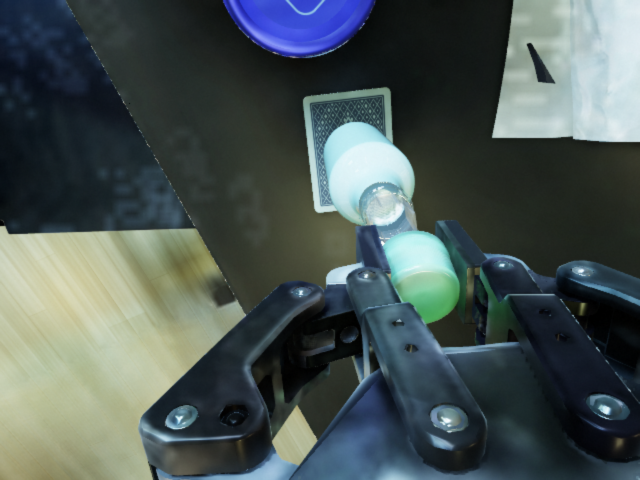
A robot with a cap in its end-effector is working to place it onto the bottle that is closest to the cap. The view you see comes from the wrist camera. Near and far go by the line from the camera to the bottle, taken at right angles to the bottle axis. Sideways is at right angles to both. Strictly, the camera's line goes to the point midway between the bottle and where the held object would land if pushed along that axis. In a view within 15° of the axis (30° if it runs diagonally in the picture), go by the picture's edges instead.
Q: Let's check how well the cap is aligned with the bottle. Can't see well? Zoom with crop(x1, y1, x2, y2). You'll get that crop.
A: crop(350, 160, 500, 310)
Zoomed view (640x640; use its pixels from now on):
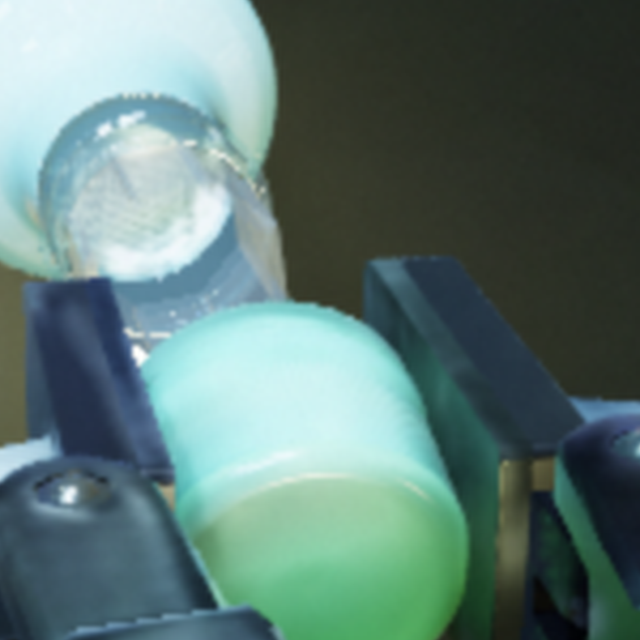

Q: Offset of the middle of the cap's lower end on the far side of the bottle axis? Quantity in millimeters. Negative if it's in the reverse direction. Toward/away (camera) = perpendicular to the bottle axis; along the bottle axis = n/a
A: +2

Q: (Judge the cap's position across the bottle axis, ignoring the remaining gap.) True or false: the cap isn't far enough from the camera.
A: False

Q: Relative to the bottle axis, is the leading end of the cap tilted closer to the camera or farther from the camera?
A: Closer

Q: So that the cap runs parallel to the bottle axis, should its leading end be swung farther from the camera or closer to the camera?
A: Farther

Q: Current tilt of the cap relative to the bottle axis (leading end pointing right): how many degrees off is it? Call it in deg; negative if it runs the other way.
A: +6

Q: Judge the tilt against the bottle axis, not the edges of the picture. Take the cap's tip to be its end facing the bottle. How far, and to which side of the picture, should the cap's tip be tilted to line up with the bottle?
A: 6° to the left
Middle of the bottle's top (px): x=185, y=281
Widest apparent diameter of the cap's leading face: 313 px
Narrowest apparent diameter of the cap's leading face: 247 px
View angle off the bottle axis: 22°
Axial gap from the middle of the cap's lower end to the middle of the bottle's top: 32 mm
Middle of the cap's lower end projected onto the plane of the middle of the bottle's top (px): x=190, y=296
